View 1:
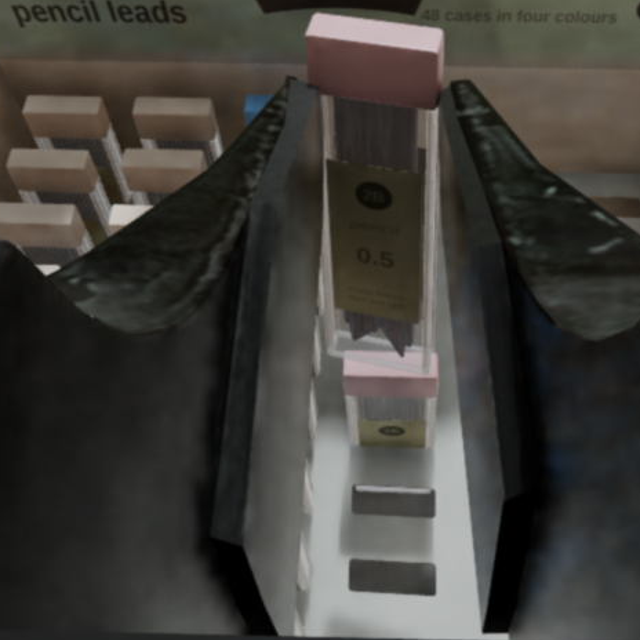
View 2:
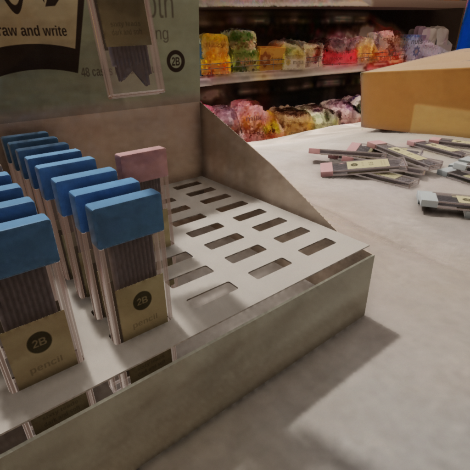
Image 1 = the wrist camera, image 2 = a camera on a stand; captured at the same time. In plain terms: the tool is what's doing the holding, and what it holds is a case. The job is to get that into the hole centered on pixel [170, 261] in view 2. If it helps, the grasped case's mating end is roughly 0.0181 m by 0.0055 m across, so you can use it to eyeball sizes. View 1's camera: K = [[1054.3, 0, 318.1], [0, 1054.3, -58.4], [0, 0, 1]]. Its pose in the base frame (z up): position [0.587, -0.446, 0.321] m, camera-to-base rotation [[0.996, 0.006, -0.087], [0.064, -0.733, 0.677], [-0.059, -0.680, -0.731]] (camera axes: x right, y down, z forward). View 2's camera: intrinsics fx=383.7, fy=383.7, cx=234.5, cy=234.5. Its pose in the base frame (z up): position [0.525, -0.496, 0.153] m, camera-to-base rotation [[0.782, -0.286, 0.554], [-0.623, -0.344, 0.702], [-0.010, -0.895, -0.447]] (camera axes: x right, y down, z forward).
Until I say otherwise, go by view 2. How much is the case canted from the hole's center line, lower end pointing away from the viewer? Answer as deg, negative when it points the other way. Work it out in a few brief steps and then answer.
If it were straight, the case would be seen about 84° from end-on
It's seen about 94° from end-on
Its top leans 94 - 84 = 10° away from the viewer, so its lower end points toward the viewer
=> -10
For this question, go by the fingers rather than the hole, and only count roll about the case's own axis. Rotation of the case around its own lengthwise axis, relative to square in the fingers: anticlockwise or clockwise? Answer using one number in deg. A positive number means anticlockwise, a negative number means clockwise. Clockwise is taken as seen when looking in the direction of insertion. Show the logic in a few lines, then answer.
Across its lower end, its midline runs from (109, 98) to (163, 93)
Square in the fingers, that would run from (111, 98) to (161, 93)
So it's rolled about 12° clockwise
=> -12
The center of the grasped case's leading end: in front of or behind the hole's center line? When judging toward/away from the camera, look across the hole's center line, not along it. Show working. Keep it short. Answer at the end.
View 2: lower end at (137, 95), hole at (170, 261)
View 1: lower end at (380, 353), hole at (393, 501)
Let g be the gap along the axis, d the offset away from view 2's camera, and s the offset to the right in view 2
s ≈ -5.1 mm
In view 2 it looks 54.4 mm out along the axis: 0.87 g + 0.5 d + 0.01 s = 54.4
In view 1 it looks 22.8 mm out along the axis: 0.26 g + 0.85 d - 0.46 s = 22.8
Solving: g = 59.2 mm, d = 6.0 mm
=> behind
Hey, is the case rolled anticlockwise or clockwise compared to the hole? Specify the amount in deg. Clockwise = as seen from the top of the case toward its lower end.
10° clockwise
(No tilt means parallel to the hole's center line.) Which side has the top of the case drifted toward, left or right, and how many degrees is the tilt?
Left, 5°
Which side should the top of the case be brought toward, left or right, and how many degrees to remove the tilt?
Right, 5°
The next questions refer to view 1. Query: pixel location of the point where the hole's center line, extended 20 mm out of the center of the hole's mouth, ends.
(392, 471)
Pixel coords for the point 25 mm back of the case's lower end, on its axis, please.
(378, 261)
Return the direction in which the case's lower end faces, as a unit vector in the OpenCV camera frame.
[0.04, 0.81, 0.58]
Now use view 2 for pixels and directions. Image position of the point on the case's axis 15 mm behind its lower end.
(127, 45)
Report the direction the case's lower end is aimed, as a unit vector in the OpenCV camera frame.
[0.14, 0.95, 0.30]
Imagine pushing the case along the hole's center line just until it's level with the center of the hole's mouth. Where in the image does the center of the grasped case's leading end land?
(156, 255)
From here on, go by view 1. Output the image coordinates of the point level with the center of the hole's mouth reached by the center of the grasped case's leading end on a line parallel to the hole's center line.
(384, 462)
